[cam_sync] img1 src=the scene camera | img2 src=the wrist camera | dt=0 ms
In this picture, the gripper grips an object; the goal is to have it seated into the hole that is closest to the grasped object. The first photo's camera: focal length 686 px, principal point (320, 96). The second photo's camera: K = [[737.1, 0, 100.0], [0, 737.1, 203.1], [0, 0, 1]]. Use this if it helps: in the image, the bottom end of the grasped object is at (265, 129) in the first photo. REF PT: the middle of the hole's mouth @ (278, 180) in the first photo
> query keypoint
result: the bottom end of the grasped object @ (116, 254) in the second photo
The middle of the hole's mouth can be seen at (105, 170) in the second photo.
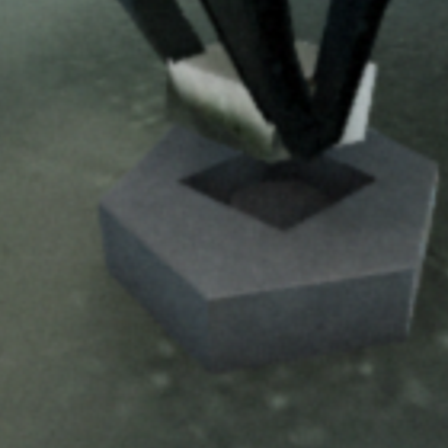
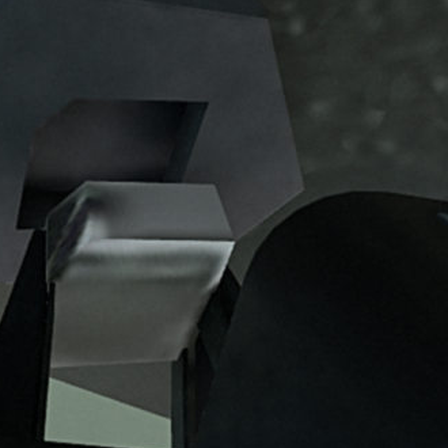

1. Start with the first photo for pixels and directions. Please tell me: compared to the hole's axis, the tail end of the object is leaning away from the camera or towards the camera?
Away
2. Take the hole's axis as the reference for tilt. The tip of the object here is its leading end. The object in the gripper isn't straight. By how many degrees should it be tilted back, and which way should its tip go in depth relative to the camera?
9°, tip away from the camera
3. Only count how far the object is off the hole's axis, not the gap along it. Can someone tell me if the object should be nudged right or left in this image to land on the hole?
It should be nudged right.
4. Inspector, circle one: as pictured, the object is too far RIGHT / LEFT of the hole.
Left
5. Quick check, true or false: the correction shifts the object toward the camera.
False
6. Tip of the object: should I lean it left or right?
Right.
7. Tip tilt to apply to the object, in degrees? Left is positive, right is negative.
-6°
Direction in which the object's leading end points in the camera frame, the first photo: [-0.14, 0.94, 0.30]
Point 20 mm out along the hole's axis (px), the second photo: (112, 233)
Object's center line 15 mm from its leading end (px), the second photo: (122, 299)
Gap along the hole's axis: 20 mm
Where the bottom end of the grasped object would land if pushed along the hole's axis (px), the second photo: (110, 192)
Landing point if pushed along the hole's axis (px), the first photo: (265, 193)
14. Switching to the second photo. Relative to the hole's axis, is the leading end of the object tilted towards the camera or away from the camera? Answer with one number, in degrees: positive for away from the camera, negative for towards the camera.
11
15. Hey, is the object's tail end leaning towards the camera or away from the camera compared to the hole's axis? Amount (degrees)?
11 degrees towards
